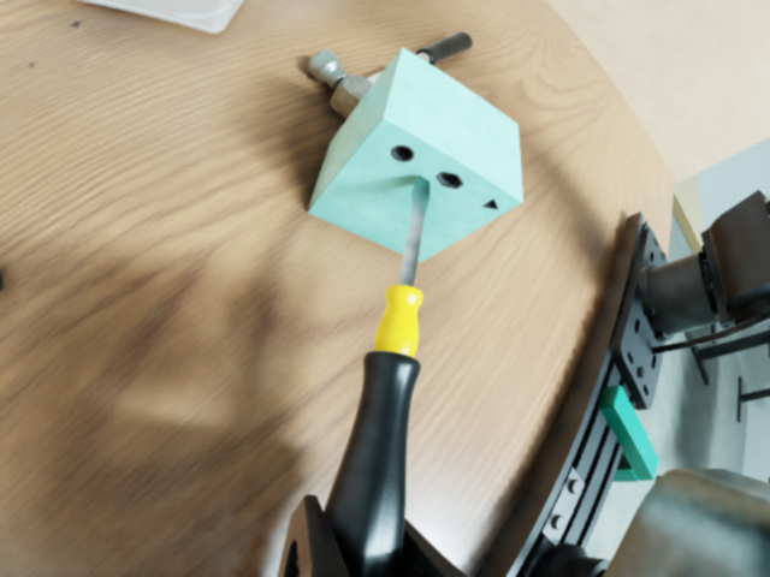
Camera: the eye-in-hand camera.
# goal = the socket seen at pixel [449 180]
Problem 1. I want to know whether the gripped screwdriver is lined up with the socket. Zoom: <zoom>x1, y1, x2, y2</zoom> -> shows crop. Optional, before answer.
<zoom>360, 120, 490, 250</zoom>
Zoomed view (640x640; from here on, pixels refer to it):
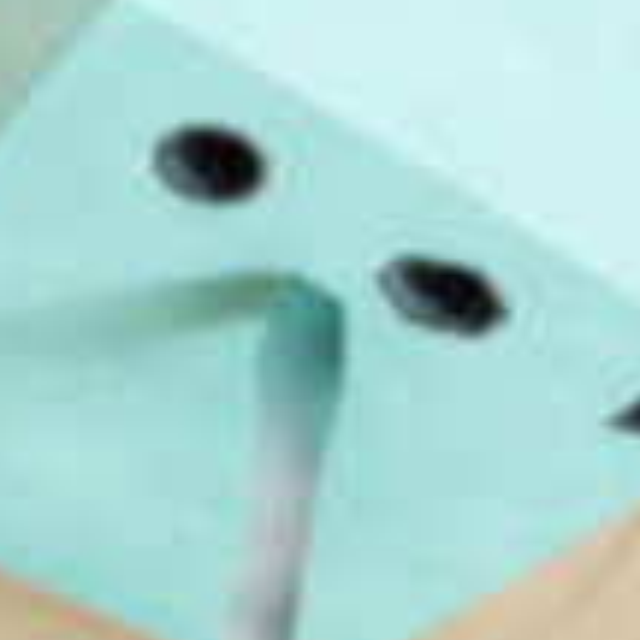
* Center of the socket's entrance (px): (443, 296)
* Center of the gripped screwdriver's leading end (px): (315, 288)
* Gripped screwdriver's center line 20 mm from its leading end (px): (277, 508)
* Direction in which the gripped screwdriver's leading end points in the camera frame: [0.18, -0.92, 0.35]
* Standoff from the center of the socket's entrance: 0.0012 m
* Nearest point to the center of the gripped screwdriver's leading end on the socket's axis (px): (442, 307)
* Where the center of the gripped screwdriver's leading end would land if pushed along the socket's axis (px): (316, 277)
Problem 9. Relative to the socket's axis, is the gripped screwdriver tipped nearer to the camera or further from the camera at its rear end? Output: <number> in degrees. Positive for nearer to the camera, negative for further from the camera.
-4
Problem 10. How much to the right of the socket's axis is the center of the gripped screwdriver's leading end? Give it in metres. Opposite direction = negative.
-0.0099
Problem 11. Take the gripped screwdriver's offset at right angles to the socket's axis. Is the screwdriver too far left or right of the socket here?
left
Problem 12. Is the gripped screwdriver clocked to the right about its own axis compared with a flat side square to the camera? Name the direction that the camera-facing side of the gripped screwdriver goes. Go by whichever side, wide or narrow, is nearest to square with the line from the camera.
Yes
